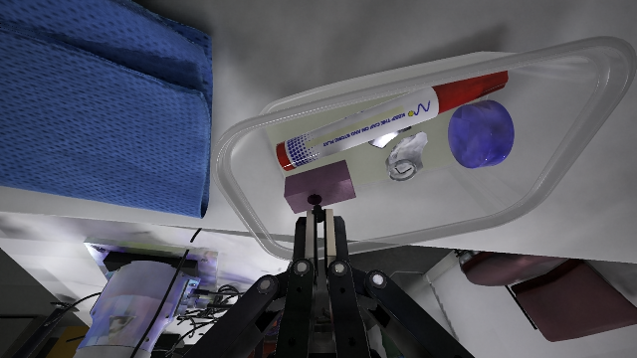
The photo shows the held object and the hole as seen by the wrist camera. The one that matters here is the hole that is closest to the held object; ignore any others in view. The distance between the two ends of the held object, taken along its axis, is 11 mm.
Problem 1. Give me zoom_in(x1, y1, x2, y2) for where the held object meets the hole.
zoom_in(280, 160, 380, 260)
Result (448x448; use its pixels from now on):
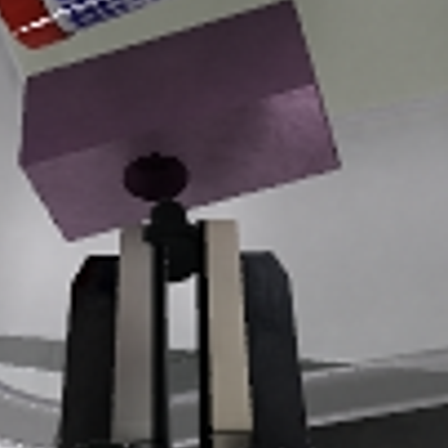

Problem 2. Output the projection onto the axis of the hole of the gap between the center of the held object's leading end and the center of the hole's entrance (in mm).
7.4

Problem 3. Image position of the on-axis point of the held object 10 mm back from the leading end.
(171, 254)

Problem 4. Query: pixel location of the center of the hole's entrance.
(155, 178)

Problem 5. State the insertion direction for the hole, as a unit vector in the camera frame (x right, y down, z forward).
[-0.07, -0.65, 0.76]

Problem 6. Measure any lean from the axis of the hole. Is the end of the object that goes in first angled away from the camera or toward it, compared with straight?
away

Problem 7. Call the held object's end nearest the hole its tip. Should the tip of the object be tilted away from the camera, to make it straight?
No

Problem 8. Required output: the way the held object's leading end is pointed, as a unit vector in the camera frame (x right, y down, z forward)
[-0.05, -0.50, 0.86]

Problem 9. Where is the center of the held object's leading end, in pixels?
(167, 212)

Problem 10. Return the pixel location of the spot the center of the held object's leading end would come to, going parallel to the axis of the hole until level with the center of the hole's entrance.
(164, 177)

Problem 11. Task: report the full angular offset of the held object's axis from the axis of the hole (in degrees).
10.5

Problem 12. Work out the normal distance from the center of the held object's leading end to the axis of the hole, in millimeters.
1.5
